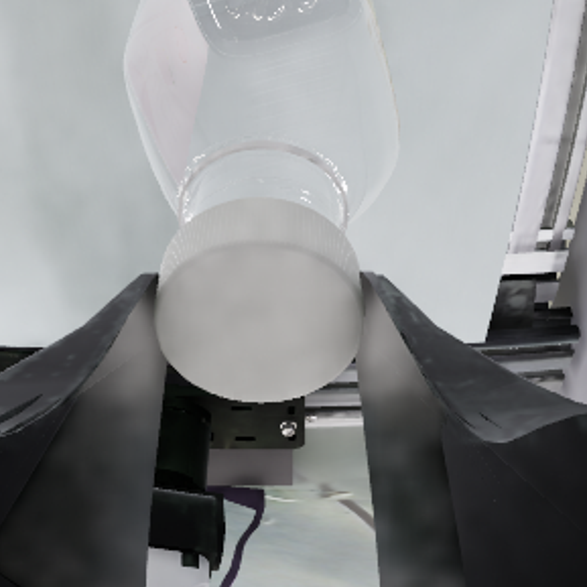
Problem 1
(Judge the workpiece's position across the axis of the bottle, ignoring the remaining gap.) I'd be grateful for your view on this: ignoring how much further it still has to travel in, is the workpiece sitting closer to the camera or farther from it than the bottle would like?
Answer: closer

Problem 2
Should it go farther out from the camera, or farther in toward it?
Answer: Farther out from the camera, 5 mm.

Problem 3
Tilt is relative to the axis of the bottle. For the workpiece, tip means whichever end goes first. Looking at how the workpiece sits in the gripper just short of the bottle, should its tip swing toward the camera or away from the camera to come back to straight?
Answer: Its tip should swing 7° toward the camera.

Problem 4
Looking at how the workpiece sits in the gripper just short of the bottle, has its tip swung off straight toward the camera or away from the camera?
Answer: Its tip has swung 7° away from the camera.

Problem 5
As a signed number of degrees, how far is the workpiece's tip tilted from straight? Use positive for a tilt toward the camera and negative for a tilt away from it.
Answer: -7°
